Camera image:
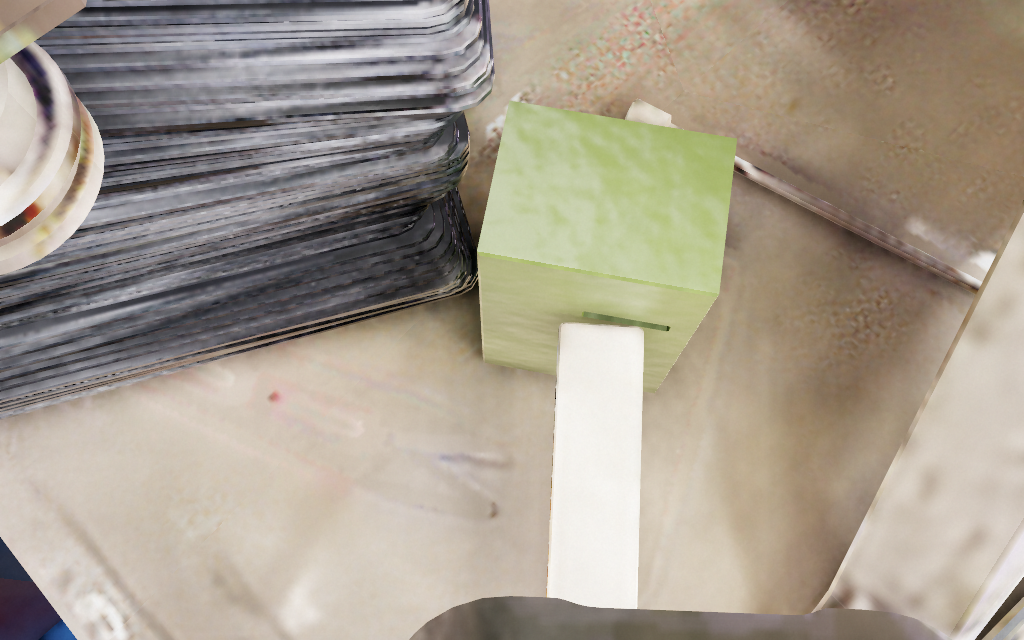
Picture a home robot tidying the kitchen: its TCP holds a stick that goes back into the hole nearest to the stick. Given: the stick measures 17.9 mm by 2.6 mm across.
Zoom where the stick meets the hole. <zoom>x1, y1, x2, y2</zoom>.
<zoom>380, 220, 760, 600</zoom>
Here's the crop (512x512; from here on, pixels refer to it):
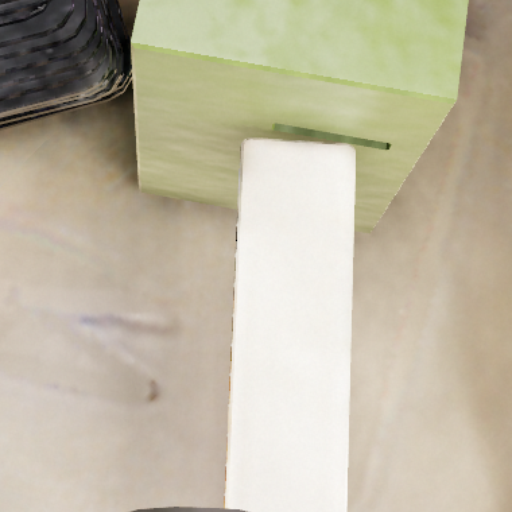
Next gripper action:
Tilt the stick's rear end 7° left and 8° towards the camera, pivoting on its leading end. Twist it 3° counterclockwise, as seen from its rear end. Move the stick 5 mm right. Then guide it straight in.
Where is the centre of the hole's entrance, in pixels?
[331, 136]
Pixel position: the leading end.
[298, 141]
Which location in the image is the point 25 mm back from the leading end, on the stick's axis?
[292, 302]
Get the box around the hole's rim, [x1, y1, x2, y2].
[271, 122, 392, 150]
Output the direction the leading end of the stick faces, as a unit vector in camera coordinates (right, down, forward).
[0.05, -0.98, 0.20]
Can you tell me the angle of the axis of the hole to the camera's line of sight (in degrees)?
70
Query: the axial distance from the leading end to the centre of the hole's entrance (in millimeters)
2
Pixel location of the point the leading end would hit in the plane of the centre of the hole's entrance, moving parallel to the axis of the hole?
[299, 131]
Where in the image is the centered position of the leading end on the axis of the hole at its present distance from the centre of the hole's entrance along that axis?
[329, 146]
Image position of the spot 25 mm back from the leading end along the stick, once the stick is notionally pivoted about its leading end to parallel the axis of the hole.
[273, 297]
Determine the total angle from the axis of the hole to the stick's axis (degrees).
11
